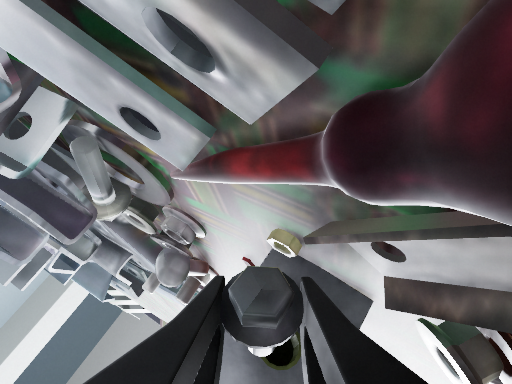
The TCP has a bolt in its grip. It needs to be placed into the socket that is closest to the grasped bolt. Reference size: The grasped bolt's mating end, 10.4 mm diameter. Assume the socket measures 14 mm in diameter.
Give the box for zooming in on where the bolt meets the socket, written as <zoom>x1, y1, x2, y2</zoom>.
<zoom>200, 264, 320, 384</zoom>
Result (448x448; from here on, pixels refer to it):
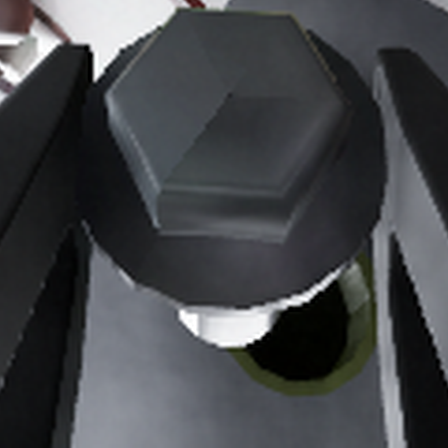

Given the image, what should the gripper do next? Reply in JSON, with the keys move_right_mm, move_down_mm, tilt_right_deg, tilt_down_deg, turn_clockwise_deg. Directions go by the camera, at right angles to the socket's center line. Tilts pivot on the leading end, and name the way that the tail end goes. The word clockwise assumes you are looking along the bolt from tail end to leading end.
{"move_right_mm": 7.0, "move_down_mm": 0.2, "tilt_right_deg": 1, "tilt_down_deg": 17, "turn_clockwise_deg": 0}
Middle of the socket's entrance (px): [299, 303]
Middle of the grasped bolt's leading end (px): [230, 293]
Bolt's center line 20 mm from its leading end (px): [229, 194]
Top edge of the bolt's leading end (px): [229, 238]
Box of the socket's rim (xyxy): [230, 230, 369, 381]
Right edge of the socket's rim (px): [370, 303]
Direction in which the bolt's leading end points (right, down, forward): [0.01, 0.71, 0.71]
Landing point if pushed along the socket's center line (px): [229, 301]
